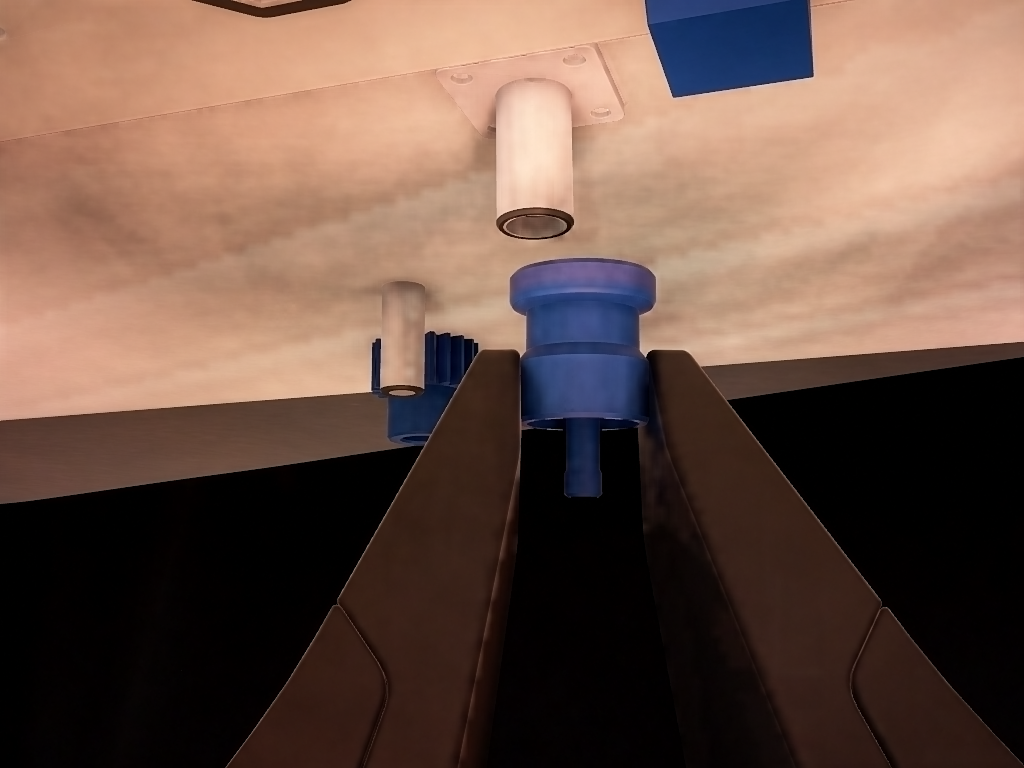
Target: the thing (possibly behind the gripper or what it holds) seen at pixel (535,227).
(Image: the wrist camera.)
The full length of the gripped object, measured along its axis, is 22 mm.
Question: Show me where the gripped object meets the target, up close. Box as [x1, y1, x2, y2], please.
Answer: [420, 30, 900, 510]
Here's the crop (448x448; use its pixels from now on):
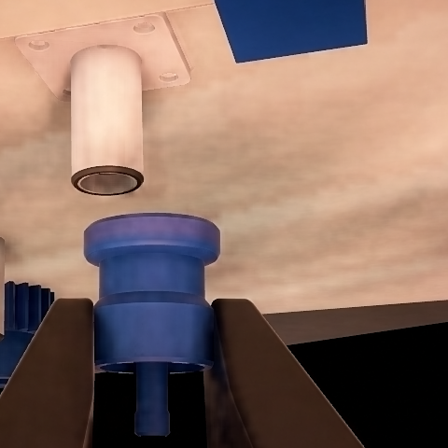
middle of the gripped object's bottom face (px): (151, 229)
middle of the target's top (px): (107, 183)
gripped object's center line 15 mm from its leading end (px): (152, 370)
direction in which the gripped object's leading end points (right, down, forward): [0.01, -0.99, 0.14]
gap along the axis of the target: 8.2 mm
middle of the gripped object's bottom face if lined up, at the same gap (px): (108, 251)
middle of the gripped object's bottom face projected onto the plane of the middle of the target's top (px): (149, 156)
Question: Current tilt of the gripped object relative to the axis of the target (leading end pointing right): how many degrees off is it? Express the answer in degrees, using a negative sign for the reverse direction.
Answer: 1
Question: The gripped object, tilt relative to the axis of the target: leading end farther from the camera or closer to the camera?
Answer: closer
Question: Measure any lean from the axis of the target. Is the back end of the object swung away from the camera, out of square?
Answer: Yes
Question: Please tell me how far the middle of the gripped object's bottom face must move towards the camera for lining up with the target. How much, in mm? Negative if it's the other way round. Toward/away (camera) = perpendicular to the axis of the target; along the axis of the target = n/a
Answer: -7.7
